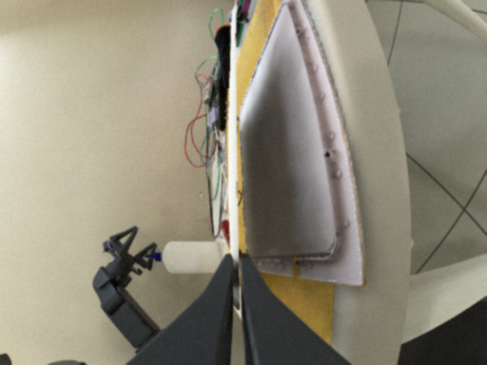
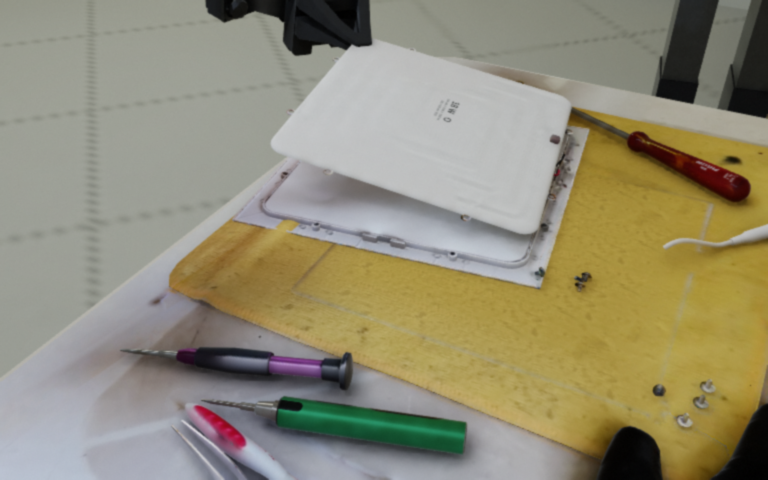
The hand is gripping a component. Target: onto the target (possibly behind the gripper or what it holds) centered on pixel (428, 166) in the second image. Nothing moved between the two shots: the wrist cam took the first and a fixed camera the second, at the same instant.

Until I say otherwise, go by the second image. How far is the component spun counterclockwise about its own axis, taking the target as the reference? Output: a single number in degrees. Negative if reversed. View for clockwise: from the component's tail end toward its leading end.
1
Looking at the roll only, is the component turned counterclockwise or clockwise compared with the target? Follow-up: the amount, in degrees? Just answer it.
1° counterclockwise
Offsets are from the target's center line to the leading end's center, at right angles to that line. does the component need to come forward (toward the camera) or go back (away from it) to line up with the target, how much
forward, 21 mm
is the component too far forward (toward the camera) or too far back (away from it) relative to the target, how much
too far back, 21 mm
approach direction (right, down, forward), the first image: [0.98, 0.01, 0.21]
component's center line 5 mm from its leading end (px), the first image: [230, 171]
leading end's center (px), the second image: [434, 123]
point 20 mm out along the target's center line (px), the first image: [241, 149]
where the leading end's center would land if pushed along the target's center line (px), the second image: [433, 153]
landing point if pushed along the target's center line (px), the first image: [266, 171]
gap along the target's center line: 26 mm
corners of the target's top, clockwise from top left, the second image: [352, 92], [581, 128], [536, 274], [246, 212]
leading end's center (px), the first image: [236, 171]
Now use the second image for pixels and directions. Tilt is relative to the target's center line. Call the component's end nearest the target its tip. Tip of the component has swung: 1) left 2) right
1
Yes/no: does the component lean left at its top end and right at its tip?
no
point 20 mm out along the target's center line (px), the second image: [429, 144]
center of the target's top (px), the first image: [263, 150]
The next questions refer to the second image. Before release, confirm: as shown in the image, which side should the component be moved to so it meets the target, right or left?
Left
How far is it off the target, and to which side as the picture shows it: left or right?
4 mm to the right
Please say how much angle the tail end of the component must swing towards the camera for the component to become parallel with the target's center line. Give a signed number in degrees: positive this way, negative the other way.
-5
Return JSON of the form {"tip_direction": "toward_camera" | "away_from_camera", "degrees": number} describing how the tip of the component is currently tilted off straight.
{"tip_direction": "away_from_camera", "degrees": 5}
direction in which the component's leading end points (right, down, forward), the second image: [-0.15, 0.73, 0.67]
